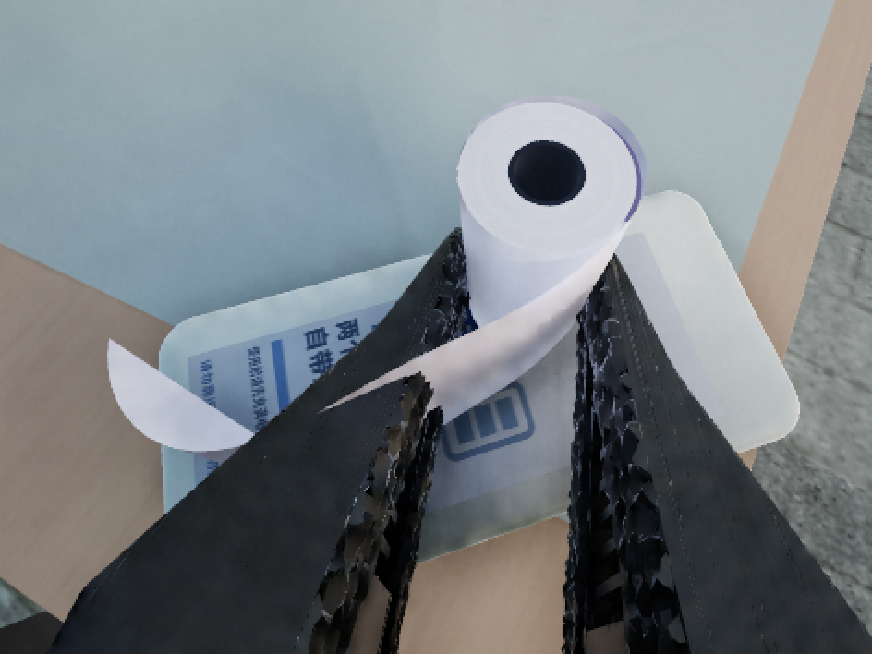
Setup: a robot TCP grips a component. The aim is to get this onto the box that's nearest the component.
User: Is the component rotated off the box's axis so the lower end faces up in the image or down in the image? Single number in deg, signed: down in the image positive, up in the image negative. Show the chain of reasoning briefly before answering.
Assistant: Lower end at (445, 364)
50 mm back along its center line: (421, 291)
If it were straight, that would be at (428, 315)
The difference has a component of 24.4 px up in the image
At about 6.97 px/mm, that's 24.4 / 6.97 = 3.5 mm
Its upper end leans asin(3.5 / 50) = 4° that way, so its lower end points down in the image
Final answer: +4

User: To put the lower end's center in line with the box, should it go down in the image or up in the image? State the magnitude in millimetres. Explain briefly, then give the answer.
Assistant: Lower end at (445, 364), box at (476, 374)
Gap along the axis ≈ 4.3 mm
Pushed straight on, it lands at (446, 366)
Its miss has a component of 7.2 px up in the image
Scale that way ≈ 4.41 px/mm
Offset = 7.2 / 4.41 = 1.6 mm
Final answer: 1.6 mm down

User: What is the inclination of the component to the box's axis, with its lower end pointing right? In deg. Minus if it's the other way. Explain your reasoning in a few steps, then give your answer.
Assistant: Lower end at (445, 364)
50 mm back along its center line: (421, 291)
If it were straight, that would be at (428, 315)
The difference has a component of 8.1 px left
At about 7.06 px/mm, that's 8.1 / 7.06 = 1.1 mm
Its upper end leans asin(1.1 / 50) = 1° that way, so its lower end points right
Final answer: +1

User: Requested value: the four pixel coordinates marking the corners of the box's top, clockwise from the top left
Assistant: (155, 326), (691, 183), (814, 424), (166, 648)

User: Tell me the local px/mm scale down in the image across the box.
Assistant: 4.4

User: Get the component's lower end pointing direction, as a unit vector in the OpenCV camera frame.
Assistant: [0.01, 0.47, 0.88]

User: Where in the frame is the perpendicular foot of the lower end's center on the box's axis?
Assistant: (476, 372)
